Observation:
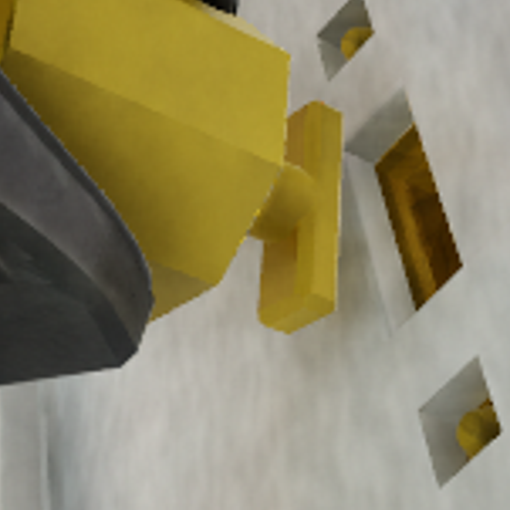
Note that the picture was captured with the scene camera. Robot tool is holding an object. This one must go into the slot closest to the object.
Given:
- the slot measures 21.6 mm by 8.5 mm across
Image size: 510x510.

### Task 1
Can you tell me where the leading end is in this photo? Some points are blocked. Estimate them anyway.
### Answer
[321, 221]
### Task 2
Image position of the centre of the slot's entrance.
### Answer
[393, 202]
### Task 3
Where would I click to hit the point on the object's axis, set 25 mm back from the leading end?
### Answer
[81, 119]
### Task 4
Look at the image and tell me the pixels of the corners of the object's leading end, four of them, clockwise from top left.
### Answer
[303, 137], [351, 108], [343, 316], [290, 342]
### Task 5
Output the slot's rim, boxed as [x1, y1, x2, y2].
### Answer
[338, 87, 456, 330]
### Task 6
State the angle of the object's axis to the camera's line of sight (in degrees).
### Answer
57°
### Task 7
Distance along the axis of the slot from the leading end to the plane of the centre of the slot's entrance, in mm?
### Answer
2.9 mm
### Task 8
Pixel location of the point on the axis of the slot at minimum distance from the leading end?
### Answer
[368, 191]
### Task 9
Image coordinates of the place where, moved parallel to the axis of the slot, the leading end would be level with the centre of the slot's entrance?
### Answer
[346, 232]
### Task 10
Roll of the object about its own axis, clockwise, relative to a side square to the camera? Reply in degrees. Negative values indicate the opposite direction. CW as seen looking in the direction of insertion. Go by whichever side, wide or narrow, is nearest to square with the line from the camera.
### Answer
-34
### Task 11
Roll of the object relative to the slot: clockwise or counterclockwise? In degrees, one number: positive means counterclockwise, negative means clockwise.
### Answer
-20
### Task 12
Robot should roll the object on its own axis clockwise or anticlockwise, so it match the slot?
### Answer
anticlockwise
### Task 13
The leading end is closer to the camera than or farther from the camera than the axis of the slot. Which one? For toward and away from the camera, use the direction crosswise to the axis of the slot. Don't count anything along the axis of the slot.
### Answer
Farther
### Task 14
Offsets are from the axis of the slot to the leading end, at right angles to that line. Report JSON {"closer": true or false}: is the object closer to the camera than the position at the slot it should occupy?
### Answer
{"closer": false}
